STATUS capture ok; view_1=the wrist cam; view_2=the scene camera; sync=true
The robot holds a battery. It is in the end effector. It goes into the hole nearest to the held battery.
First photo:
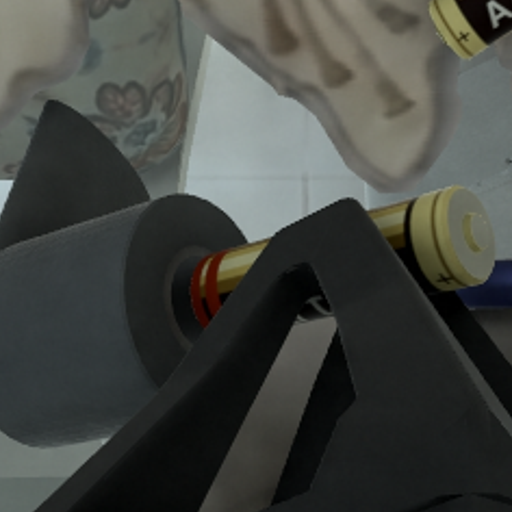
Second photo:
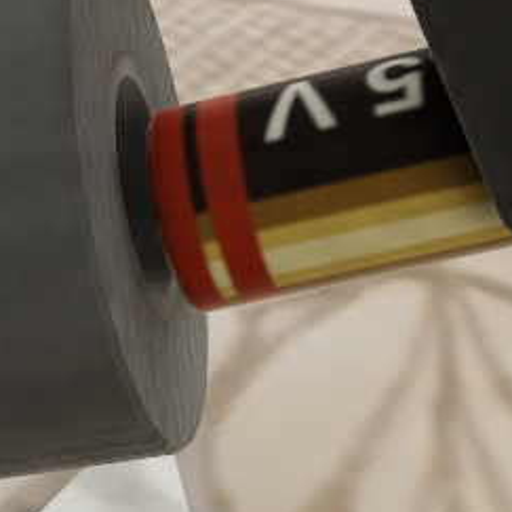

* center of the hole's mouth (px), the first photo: [202, 302]
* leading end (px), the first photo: [217, 297]
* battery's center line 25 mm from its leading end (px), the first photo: [337, 267]
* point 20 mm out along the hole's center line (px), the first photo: [301, 277]
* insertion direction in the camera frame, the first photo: [-0.83, 0.29, 0.47]
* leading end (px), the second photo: [170, 214]
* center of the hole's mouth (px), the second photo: [144, 187]
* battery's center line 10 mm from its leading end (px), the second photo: [312, 182]
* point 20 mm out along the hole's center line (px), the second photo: [434, 139]
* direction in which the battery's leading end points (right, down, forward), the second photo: [-0.96, 0.20, 0.21]
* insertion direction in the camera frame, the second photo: [-0.97, 0.14, 0.21]
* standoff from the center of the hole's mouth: 0.15 cm
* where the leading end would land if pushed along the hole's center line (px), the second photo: [149, 218]
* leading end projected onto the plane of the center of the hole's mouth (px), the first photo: [210, 298]

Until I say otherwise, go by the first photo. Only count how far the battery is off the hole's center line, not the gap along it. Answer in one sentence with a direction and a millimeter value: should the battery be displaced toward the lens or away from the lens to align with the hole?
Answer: It should be displaced 2.1 mm toward the lens.

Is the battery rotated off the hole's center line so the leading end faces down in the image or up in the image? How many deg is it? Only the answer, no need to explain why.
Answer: 0°

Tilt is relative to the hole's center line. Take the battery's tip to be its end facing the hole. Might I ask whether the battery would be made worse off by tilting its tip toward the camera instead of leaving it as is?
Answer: No

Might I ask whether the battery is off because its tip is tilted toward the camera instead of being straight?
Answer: No

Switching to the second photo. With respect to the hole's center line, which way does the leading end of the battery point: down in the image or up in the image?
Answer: down

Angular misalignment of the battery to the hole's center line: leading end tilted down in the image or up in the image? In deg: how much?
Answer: 3° down

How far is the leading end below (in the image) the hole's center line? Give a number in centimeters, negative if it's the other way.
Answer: 0.21

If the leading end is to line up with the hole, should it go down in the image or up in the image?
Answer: up
